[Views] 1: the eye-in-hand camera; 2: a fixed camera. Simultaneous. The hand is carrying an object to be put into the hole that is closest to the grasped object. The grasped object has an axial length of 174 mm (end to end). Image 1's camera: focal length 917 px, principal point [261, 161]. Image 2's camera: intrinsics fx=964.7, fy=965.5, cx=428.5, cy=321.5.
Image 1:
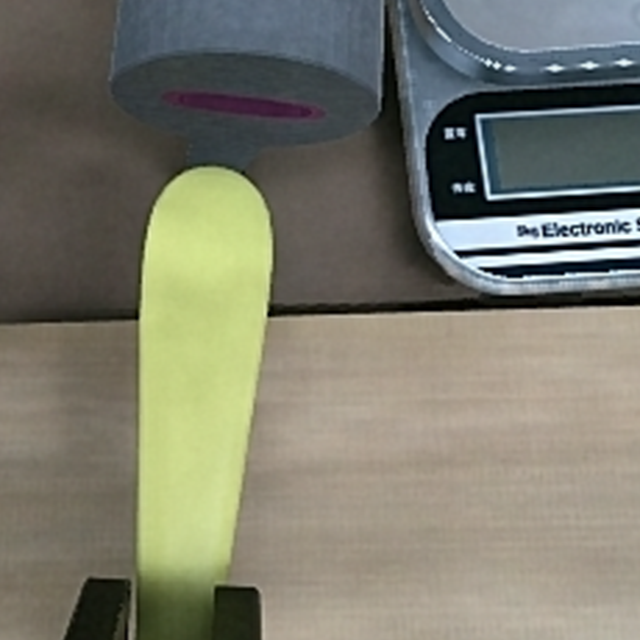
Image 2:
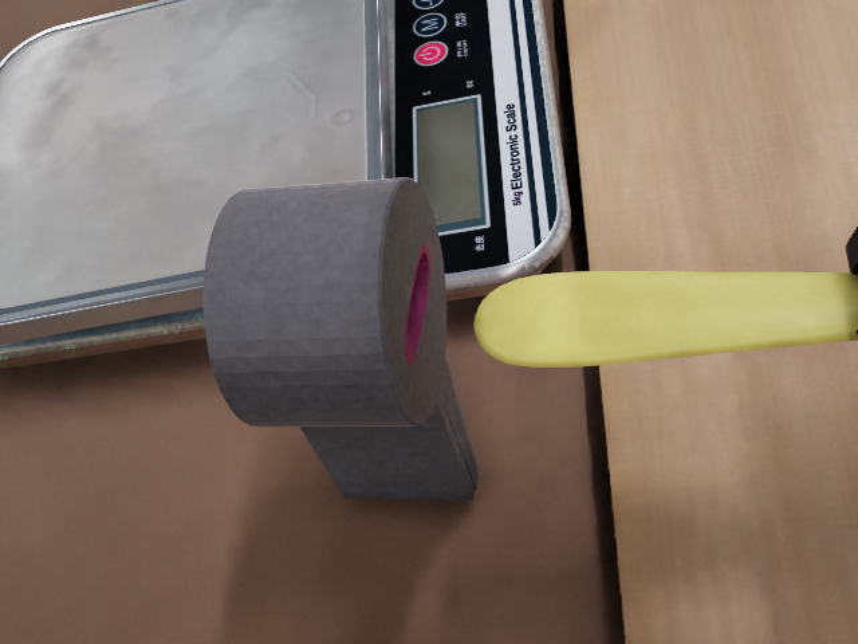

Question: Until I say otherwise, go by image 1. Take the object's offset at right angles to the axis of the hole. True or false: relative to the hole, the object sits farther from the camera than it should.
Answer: True
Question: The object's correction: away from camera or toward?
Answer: Toward the camera.
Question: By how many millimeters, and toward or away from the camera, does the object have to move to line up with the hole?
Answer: 1.6 mm toward the camera.
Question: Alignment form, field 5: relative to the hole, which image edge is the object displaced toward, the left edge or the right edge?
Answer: Left edge
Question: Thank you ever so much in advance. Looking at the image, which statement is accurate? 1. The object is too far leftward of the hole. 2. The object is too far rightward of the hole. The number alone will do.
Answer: 1
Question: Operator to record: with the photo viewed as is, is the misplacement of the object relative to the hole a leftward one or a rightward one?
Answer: Leftward
